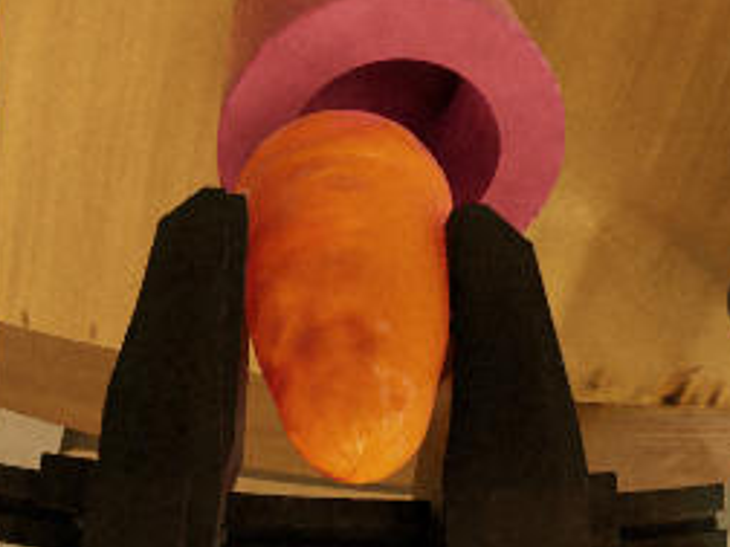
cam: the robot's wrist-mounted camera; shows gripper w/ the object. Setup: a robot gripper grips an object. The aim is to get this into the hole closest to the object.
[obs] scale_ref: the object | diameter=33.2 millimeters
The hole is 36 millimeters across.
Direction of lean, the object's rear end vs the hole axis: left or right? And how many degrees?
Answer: 1 deg left
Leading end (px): (340,198)
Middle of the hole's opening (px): (395,156)
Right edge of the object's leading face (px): (440,181)
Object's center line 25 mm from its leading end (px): (347,287)
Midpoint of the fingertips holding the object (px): (345,226)
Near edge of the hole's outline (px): (379,60)
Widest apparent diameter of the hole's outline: 215 px
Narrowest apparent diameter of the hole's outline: 183 px
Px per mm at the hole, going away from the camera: 5.1
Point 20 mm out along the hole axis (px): (410,223)
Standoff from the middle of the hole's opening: 11.1 mm
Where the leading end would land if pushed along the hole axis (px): (336,162)
